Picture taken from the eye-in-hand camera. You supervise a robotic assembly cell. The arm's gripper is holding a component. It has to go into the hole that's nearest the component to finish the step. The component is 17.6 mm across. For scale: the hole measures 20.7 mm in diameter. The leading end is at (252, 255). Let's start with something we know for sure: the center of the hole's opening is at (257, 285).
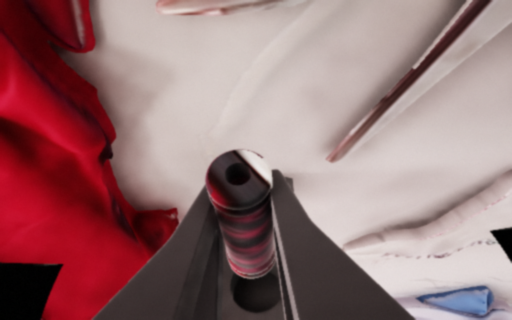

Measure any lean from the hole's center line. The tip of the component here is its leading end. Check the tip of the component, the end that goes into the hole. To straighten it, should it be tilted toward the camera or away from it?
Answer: Toward the camera
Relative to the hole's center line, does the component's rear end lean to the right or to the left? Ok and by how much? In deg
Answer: 0.3 deg right
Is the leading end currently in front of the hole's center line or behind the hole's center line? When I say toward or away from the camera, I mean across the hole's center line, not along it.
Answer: behind
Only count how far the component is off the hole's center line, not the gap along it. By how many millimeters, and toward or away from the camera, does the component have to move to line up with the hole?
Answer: 5.5 mm toward the camera.
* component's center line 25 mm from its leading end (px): (246, 224)
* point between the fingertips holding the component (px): (244, 189)
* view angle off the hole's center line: 20.8 deg
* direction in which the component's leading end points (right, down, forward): [0.06, 0.57, 0.82]
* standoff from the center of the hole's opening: 14.9 mm
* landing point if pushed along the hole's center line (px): (255, 271)
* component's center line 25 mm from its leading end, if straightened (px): (245, 222)
